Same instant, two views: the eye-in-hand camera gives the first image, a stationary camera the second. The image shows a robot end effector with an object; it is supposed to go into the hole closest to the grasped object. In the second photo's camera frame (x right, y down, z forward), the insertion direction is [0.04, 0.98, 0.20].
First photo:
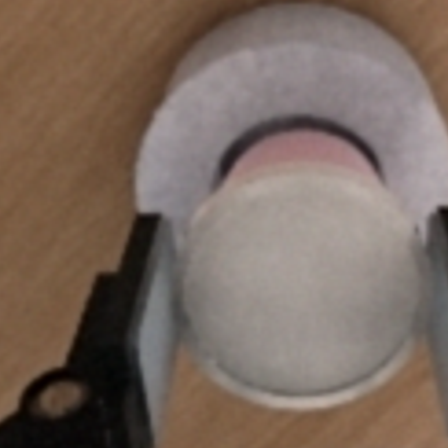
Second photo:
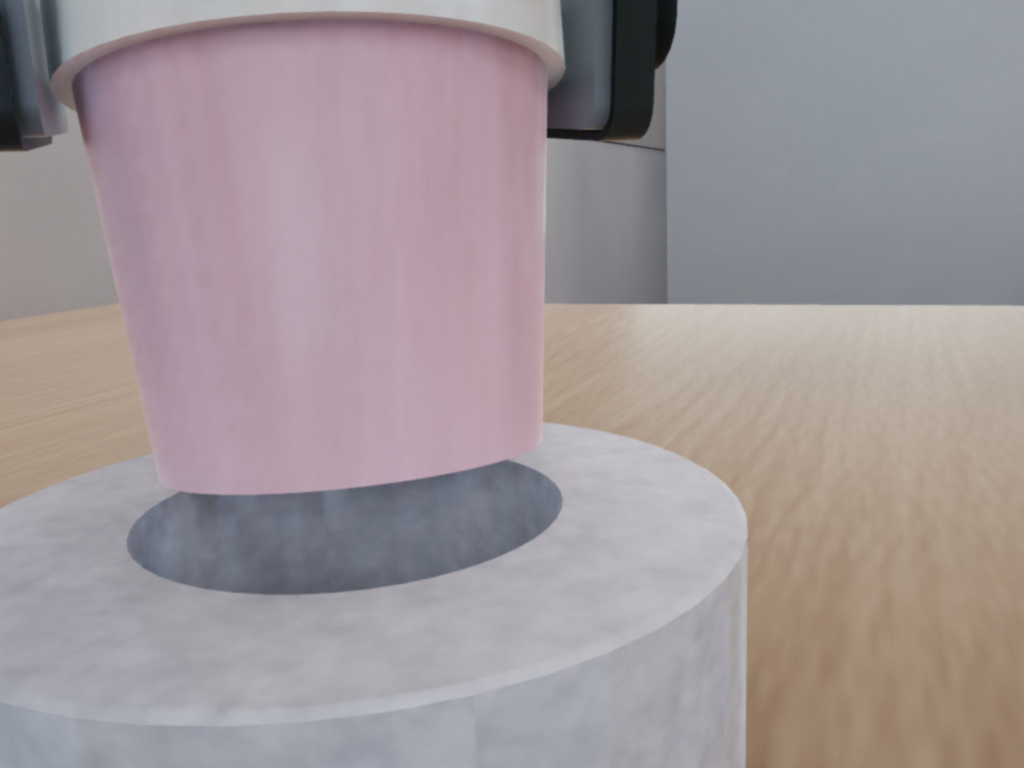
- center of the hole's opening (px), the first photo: [299, 195]
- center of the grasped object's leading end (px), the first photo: [302, 206]
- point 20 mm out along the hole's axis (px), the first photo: [299, 233]
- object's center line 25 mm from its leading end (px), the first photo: [302, 245]
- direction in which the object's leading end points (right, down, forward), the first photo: [-0.06, -0.29, 0.95]
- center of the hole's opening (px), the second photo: [352, 505]
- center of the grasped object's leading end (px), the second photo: [357, 454]
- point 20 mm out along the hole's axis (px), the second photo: [339, 339]
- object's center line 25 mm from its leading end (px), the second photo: [336, 241]
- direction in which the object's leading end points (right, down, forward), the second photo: [0.08, 0.99, 0.08]
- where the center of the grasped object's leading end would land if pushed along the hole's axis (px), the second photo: [360, 504]
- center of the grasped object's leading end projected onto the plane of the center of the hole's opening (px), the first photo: [302, 195]
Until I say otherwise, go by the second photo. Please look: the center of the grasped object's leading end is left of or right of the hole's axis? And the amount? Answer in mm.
right, 1.0 mm
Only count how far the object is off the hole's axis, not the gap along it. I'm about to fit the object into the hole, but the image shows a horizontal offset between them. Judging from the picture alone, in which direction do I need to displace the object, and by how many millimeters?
Left, 1.0 mm.
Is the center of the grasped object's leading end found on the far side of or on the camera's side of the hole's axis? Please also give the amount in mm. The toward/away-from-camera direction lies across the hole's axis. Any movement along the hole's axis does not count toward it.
far side, 0.3 mm
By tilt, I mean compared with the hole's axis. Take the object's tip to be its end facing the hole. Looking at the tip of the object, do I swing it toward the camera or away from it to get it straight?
Away
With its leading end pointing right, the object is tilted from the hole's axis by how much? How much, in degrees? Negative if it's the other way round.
1
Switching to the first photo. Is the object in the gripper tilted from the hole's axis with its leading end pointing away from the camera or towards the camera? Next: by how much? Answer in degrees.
away, 7°
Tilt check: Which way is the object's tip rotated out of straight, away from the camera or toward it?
The tip is rotated 7° away from the camera.
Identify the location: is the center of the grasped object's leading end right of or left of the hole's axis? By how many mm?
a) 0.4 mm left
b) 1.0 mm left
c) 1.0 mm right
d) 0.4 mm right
c
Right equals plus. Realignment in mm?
-1.0 mm
